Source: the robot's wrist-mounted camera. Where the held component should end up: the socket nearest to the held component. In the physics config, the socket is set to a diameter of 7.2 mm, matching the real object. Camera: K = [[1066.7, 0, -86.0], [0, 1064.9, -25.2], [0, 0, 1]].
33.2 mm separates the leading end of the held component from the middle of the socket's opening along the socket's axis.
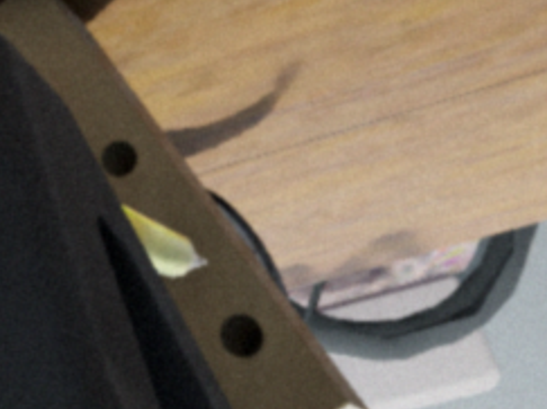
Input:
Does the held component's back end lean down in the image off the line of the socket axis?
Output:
yes
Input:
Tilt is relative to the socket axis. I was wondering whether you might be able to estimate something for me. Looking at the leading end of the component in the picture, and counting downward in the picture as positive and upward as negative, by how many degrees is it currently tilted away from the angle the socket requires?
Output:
-5°
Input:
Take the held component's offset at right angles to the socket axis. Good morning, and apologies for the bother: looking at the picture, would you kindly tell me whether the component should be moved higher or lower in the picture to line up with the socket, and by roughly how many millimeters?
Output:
Lower, by 6.1 mm
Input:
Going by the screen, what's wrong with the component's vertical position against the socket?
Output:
It's high
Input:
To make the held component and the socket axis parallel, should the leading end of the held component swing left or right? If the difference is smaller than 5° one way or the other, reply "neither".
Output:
neither
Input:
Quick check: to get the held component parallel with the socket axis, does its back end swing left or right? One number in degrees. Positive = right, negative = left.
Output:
-1
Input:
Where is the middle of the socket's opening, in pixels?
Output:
(241, 335)
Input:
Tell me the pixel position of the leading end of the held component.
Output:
(198, 264)
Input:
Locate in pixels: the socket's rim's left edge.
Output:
(220, 336)
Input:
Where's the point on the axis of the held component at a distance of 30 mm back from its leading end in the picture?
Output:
(145, 244)
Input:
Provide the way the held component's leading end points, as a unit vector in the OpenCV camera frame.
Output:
[0.45, 0.31, 0.84]
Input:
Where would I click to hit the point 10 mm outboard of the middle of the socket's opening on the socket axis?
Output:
(227, 328)
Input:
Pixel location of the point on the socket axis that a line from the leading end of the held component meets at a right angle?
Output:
(191, 307)
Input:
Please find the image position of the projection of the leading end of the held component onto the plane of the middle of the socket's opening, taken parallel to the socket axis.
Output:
(246, 298)
